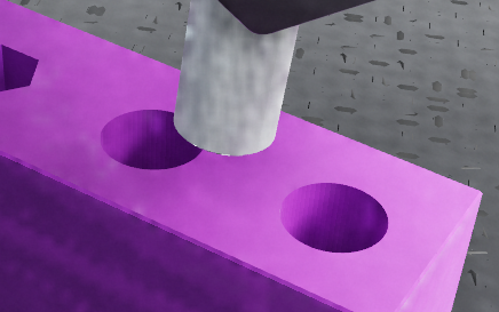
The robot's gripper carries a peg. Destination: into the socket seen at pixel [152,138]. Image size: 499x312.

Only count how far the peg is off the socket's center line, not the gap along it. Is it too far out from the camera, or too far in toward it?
Too far in toward the camera, 11 mm.

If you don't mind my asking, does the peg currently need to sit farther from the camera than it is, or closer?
farther

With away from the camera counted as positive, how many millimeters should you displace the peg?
11 mm

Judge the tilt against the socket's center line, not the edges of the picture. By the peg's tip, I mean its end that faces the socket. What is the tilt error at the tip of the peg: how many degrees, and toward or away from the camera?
2° toward the camera

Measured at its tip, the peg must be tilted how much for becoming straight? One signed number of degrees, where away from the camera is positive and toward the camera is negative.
+2°

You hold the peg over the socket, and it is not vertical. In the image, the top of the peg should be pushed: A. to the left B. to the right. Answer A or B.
A

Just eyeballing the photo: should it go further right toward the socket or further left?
It should go further left.
